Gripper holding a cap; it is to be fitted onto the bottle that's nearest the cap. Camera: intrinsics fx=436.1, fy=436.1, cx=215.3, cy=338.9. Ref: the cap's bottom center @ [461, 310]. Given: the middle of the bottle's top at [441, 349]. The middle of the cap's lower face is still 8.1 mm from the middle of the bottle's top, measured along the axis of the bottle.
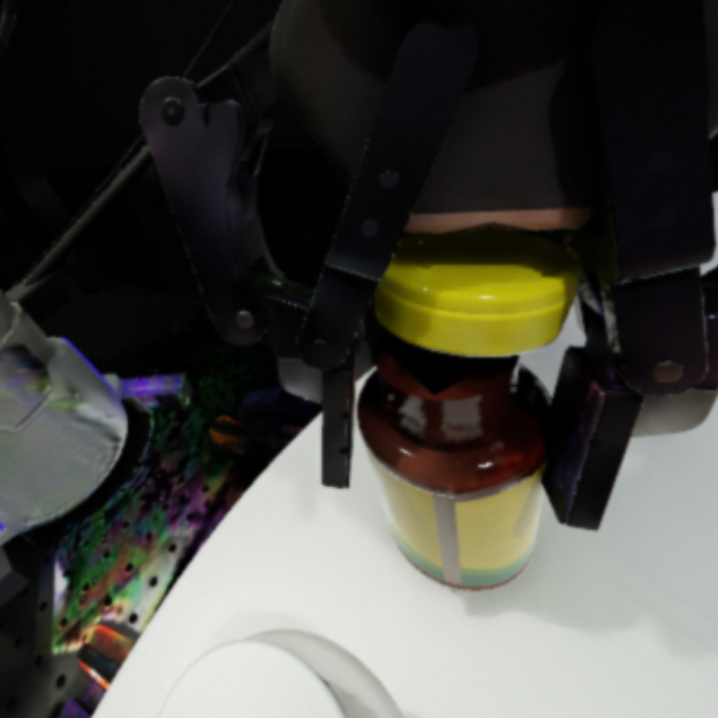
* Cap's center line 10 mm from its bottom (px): [467, 272]
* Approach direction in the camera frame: [0.38, 0.69, 0.62]
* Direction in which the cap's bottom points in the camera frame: [0.14, 0.84, 0.52]
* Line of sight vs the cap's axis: 62°
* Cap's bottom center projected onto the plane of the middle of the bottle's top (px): [462, 334]

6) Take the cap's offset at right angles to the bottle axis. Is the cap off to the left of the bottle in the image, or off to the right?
It's off to the right.

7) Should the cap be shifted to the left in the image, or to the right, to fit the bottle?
It should be shifted to the left.

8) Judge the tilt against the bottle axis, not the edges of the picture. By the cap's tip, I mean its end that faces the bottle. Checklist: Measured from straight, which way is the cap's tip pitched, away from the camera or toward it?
The tip is pitched 14° toward the camera.

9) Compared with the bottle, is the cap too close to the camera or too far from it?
Too far

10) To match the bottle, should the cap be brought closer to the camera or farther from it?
Closer

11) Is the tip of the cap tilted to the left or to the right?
The tip is tilted to the left.
